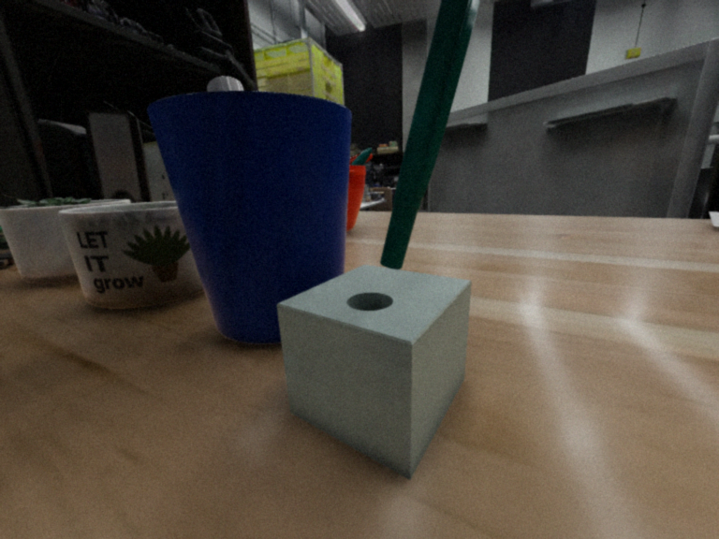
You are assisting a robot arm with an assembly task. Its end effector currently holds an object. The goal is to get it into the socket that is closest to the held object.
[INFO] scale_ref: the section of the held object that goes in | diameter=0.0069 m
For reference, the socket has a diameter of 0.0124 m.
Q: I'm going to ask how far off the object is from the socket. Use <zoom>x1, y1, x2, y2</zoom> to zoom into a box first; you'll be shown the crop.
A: <zoom>290, 160, 520, 390</zoom>
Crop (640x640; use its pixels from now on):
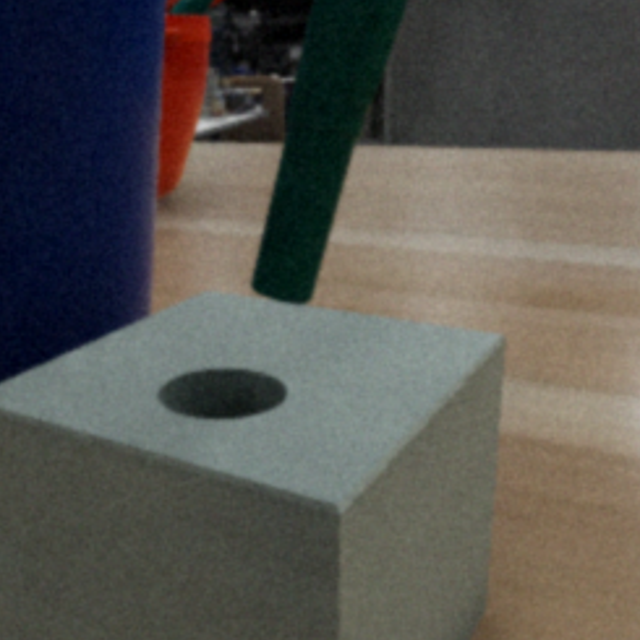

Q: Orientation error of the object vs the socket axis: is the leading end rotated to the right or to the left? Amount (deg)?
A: 15.0° left

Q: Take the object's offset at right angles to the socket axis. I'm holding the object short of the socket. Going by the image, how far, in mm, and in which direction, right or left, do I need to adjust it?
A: 5.7 mm, left

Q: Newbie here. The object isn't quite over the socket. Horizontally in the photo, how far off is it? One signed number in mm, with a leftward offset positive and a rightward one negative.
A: -5.7 mm

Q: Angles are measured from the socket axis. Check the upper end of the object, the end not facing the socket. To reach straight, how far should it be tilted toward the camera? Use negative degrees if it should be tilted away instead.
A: 5.6°

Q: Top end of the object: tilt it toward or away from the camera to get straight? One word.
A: toward

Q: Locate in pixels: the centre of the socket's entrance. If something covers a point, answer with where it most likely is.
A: (222, 392)

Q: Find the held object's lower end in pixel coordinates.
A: (279, 297)

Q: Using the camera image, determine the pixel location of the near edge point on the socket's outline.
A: (220, 419)

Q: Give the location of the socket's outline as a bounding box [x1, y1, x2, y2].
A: [158, 368, 286, 419]

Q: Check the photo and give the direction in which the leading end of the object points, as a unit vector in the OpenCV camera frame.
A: [-0.23, 0.95, 0.21]

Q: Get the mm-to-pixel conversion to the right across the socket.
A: 10.4

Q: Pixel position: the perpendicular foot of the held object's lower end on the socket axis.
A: (219, 305)

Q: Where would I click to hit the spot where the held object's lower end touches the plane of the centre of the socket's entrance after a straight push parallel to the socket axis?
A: (280, 382)

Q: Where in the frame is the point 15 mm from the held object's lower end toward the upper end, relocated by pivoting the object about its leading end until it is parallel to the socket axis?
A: (278, 138)

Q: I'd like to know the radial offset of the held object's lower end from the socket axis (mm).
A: 6.1
